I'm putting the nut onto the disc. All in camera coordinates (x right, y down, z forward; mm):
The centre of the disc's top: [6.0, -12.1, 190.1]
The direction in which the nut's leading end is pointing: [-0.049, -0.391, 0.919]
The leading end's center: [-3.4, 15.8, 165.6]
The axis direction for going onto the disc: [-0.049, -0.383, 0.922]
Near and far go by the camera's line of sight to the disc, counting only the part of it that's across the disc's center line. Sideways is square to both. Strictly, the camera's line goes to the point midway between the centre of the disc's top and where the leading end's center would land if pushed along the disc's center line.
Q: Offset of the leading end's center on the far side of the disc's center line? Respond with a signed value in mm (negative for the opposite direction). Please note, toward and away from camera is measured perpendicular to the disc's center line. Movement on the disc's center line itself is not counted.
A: 15

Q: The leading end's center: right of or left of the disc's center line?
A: Left

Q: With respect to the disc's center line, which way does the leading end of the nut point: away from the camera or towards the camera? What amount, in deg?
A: 0°
